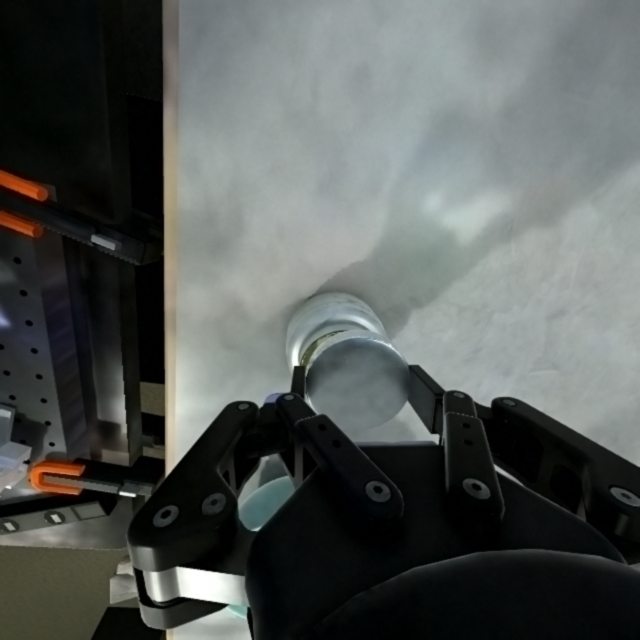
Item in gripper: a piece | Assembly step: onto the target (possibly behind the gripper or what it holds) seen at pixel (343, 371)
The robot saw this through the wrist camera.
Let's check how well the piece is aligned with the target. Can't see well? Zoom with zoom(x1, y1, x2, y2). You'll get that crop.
zoom(240, 230, 430, 420)
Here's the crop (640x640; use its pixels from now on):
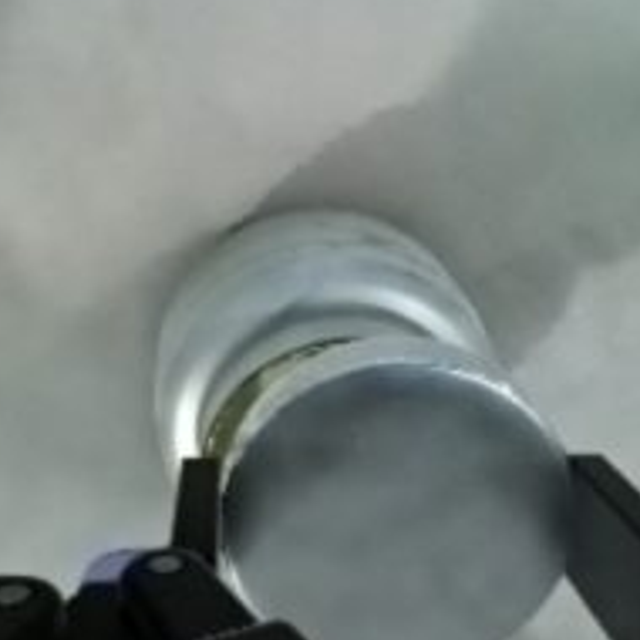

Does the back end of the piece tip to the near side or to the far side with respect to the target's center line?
Near side

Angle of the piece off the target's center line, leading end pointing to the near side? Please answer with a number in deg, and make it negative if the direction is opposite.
-3.2

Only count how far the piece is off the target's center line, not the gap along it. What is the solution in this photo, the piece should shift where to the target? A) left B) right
A

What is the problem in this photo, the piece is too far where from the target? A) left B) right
B

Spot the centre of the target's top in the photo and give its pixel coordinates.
(346,475)

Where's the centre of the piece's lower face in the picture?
(389,493)

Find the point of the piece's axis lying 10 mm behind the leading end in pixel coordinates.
(398,521)

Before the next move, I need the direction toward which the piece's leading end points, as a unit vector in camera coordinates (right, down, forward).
[-0.02, -0.30, 0.95]

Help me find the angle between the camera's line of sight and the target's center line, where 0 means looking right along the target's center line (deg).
31.9

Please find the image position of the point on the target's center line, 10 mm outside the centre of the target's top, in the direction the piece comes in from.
(354,503)

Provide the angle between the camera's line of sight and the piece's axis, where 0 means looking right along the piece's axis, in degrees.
30.4

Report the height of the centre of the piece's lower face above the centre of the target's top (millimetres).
9.7

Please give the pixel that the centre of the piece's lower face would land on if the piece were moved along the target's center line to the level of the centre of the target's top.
(380,467)
